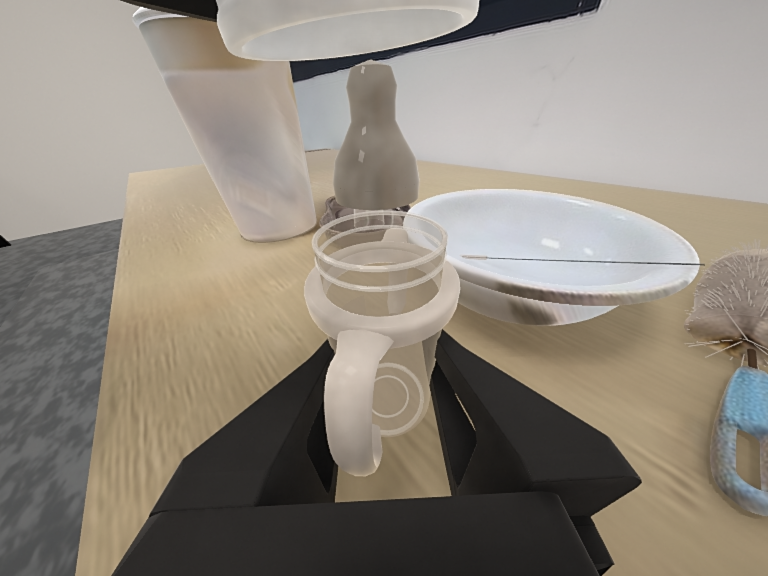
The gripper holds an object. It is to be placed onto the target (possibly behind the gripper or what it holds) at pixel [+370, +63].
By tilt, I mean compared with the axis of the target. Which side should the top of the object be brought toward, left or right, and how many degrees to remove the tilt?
Right, 5°
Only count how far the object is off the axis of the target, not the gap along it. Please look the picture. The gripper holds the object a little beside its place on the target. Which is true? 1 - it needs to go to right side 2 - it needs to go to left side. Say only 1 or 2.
1
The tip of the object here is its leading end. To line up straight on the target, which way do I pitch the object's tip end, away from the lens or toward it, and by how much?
Toward the lens, 4°
